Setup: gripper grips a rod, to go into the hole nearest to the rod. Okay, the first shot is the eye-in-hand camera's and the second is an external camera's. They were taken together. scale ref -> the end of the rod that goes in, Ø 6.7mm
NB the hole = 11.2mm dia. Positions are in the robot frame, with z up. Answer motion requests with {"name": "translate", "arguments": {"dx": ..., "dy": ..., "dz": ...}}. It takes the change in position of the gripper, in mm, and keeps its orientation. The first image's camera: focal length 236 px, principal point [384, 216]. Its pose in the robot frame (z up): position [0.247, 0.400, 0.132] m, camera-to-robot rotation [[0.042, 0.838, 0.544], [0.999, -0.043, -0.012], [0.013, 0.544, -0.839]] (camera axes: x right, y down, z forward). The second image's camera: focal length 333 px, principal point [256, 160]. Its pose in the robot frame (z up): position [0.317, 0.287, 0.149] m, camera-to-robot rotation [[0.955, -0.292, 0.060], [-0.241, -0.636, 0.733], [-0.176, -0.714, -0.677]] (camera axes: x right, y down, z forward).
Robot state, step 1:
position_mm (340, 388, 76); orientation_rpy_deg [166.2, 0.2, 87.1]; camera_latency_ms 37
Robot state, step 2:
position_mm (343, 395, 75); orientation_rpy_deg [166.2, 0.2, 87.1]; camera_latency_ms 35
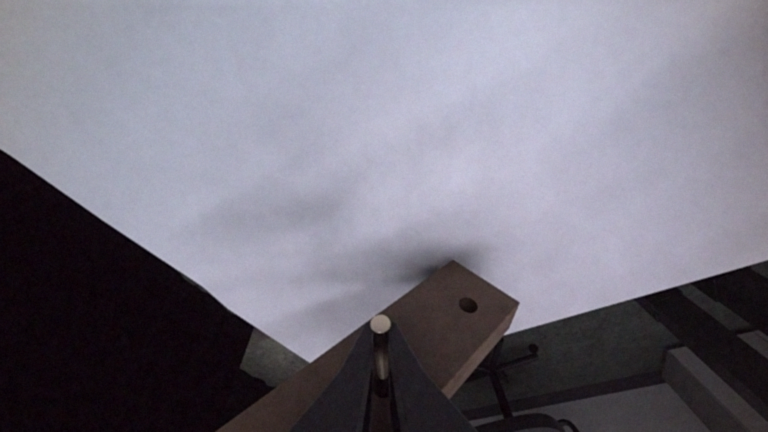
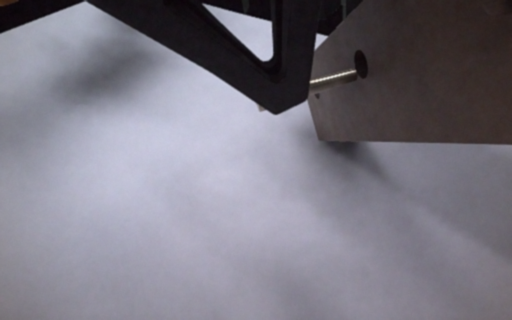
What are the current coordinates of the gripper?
(343, 395, 75)

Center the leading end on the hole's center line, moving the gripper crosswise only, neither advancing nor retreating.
{"name": "translate", "arguments": {"dx": 0, "dy": 0, "dz": 3}}

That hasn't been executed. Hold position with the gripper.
{"name": "translate", "arguments": {"dx": 0, "dy": 0, "dz": 0}}
